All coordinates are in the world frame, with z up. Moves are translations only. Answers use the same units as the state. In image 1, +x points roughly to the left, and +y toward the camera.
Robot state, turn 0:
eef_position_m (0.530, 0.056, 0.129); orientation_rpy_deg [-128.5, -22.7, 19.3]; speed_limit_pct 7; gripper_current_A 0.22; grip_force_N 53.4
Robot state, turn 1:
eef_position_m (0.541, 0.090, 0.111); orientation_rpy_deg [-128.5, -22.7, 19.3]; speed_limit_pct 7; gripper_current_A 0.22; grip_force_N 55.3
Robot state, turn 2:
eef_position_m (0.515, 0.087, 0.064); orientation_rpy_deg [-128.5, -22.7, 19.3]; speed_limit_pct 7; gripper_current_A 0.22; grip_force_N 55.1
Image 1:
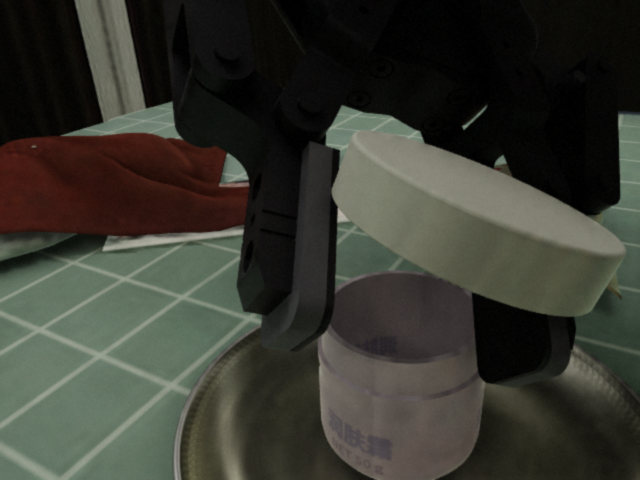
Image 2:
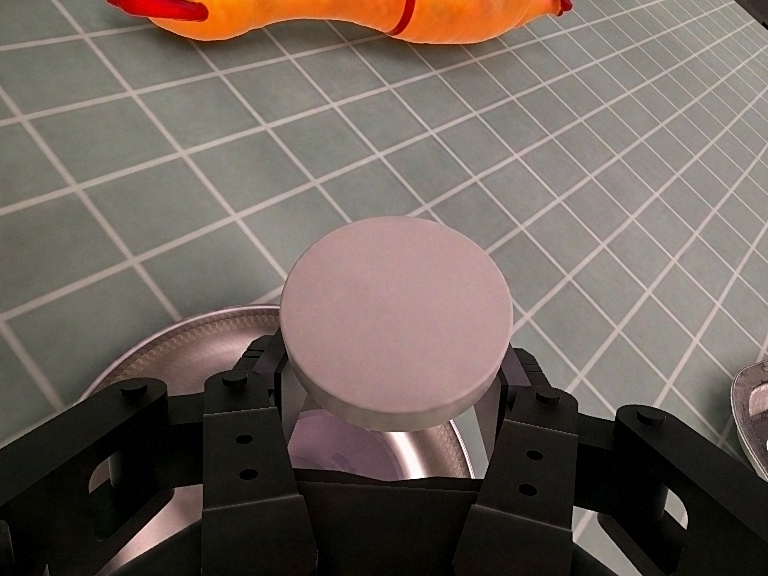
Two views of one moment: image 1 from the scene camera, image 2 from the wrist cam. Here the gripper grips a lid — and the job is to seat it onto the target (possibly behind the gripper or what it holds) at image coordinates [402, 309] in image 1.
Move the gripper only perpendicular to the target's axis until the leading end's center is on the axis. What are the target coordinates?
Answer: (0.525, 0.058, 0.064)

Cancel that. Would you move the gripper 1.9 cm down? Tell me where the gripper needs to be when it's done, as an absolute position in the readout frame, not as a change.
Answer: (0.515, 0.087, 0.045)

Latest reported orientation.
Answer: [-128.5, -22.7, 19.3]
